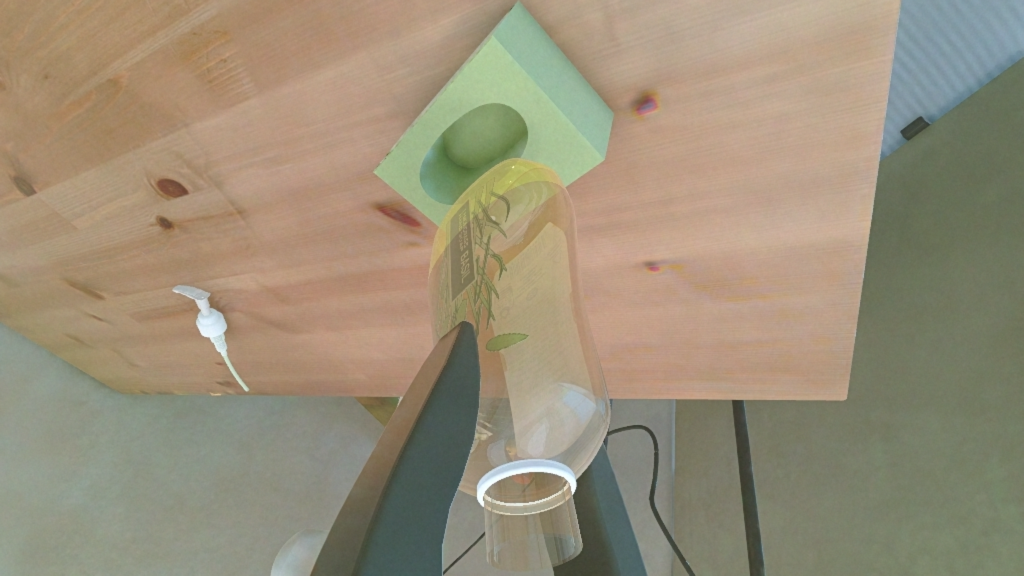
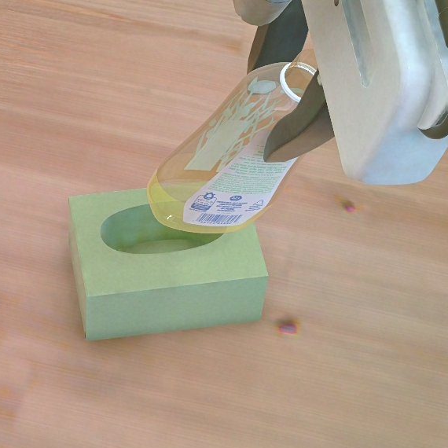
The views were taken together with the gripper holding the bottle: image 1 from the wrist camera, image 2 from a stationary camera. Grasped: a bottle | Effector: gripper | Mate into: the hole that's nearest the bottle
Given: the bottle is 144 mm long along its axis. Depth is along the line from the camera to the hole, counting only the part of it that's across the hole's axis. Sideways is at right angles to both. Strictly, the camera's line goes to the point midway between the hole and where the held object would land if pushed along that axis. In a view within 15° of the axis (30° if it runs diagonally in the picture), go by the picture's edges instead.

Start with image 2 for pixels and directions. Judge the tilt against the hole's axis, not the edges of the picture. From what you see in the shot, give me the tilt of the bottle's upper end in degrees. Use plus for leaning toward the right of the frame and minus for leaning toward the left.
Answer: 20°
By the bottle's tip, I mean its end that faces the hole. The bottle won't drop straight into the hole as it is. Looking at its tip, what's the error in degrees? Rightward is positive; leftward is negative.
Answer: -20°
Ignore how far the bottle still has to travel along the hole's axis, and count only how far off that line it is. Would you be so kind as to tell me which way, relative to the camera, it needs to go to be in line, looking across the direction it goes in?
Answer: Away from the camera
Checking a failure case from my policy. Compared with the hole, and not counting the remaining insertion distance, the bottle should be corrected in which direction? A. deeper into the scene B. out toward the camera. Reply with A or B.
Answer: A
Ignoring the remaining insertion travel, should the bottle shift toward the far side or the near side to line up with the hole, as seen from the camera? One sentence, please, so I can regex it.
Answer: It should shift toward the far side.
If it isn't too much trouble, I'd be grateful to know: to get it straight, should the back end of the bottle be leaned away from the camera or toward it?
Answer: Away
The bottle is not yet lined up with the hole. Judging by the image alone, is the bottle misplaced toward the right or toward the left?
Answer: Toward the right
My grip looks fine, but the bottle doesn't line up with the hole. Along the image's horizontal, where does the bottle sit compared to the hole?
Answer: To the right of it.
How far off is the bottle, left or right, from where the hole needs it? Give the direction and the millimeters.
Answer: 19.1 mm right
